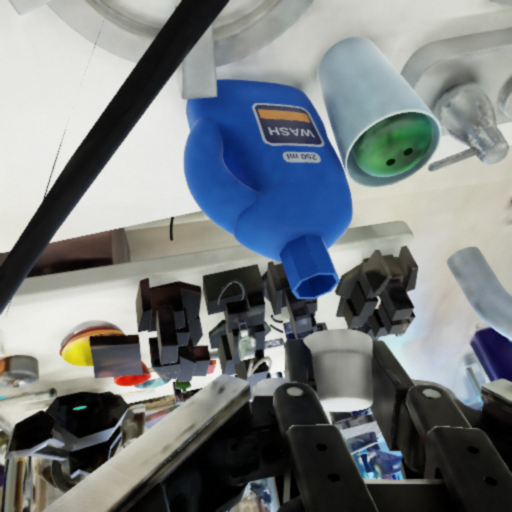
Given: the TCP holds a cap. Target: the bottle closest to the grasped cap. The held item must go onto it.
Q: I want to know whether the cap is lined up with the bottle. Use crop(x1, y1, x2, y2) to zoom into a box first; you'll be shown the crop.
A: crop(230, 250, 420, 440)
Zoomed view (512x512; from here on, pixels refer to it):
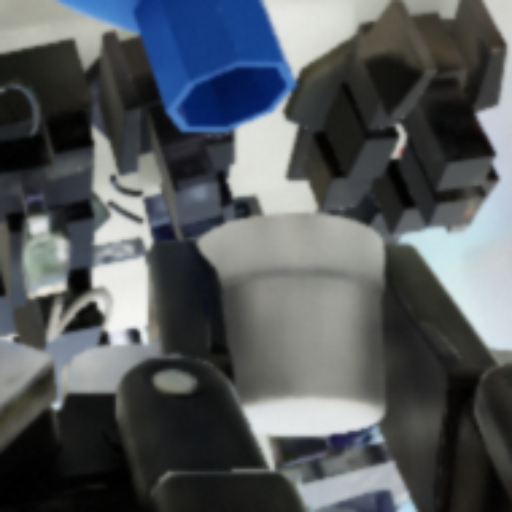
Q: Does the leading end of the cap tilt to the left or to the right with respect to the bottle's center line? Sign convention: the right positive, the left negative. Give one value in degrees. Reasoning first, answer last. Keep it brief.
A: Leading end at (287, 246)
20 mm back along its center line: (298, 395)
If it were straight, that would be at (339, 388)
The difference has a component of 41.0 px to the left
At about 7.85 px/mm, that's 41.0 / 7.85 = 5.2 mm
Its back end leans asin(5.2 / 20) = 15° that way, so its leading end points to the right
Final answer: 15
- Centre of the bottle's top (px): (232, 97)
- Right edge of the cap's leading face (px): (382, 239)
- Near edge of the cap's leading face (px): (275, 212)
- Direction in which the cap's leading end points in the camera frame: [0.03, -0.85, 0.52]
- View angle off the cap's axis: 70 deg
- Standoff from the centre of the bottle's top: 24.5 mm
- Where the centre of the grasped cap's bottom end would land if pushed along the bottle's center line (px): (233, 97)
